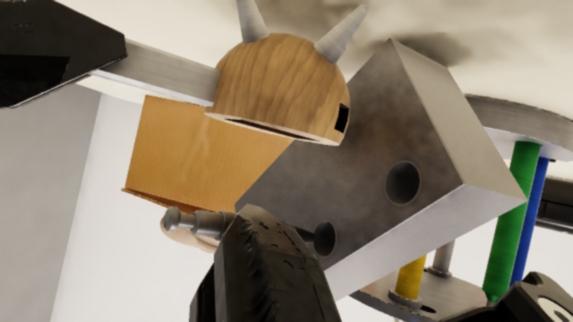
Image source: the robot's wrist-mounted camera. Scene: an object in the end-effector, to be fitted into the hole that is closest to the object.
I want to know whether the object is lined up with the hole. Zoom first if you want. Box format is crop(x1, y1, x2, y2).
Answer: crop(270, 180, 370, 280)
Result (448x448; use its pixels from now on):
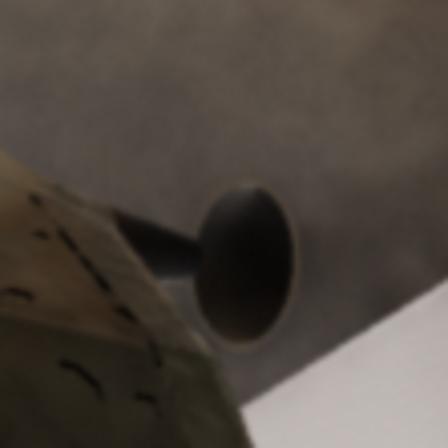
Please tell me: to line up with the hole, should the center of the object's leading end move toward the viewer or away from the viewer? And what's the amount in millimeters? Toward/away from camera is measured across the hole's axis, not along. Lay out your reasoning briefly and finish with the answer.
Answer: Leading end at (189, 259), hole at (241, 263)
Gap along the axis ≈ 5.4 mm
Pushed straight in, it lands at (238, 263)
Its miss has a component of 3.4 px away from the viewer
Scale that way ≈ 7.31 px/mm
Offset = 3.4 / 7.31 = 0.5 mm
=> Toward, 0.5 mm
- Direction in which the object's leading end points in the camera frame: [0.84, 0.21, 0.50]
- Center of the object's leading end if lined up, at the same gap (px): (193, 258)
